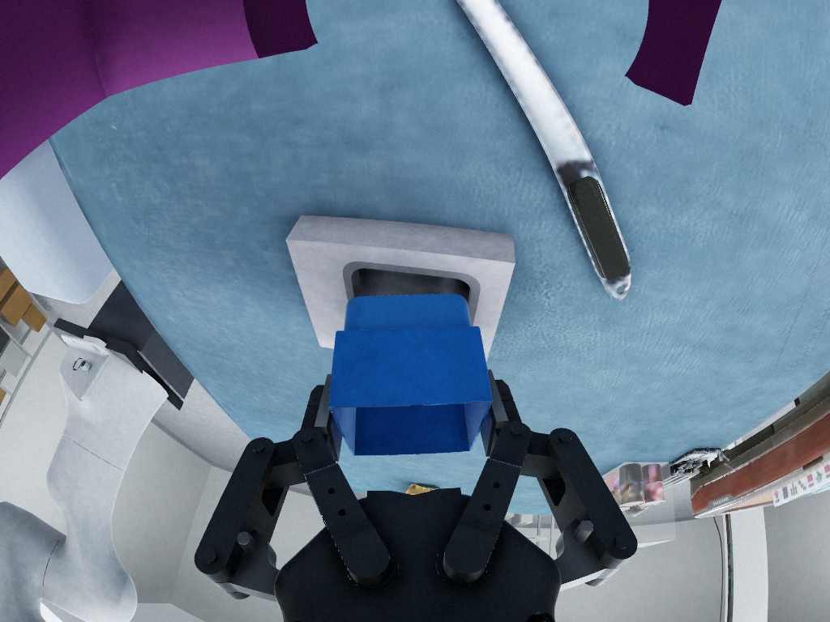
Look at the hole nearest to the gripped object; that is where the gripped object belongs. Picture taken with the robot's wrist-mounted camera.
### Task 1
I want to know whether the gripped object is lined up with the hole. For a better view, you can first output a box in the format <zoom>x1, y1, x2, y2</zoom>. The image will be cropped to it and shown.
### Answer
<zoom>280, 220, 530, 470</zoom>
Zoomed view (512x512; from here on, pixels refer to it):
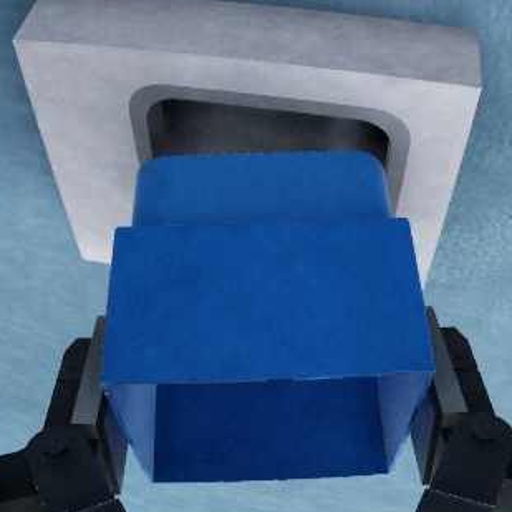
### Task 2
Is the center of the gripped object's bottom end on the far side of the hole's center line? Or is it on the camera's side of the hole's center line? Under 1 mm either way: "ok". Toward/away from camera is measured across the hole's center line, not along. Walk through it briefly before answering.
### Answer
Leading end at x=261, y=229, hole at x=266, y=191
Gap along the axis ≈ 10.5 mm
Pushed straight in, it lands at x=267, y=198
Its miss has a component of 6.5 px away from the camera
Scale that way ≈ 2.35 px/mm
Offset = 6.5 / 2.35 = 2.8 mm
=> far side
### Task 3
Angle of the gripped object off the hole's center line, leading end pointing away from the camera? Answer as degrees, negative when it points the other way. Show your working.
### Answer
If it were straight, the gripped object would be seen about 54° from end-on
It's seen about 53° from end-on
Its rear end leans 54 - 53 = 1° towards the camera, so its leading end points away from the camera
=> 1
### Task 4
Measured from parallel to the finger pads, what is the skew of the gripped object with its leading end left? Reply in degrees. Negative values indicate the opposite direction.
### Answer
0
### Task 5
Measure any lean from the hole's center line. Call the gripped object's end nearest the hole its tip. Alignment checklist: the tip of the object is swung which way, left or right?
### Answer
left
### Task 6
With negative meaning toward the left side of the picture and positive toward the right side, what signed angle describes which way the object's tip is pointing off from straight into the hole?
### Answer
-11°
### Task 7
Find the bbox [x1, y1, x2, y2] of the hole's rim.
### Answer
[142, 95, 395, 269]
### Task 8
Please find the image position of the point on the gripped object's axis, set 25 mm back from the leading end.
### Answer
x=264, y=312
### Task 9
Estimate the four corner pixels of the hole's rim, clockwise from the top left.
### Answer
x=142, y=95, x=395, y=124, x=369, y=269, x=168, y=242
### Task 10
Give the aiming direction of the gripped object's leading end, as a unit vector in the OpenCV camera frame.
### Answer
[-0.04, -0.76, 0.64]
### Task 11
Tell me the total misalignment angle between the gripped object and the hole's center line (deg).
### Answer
11
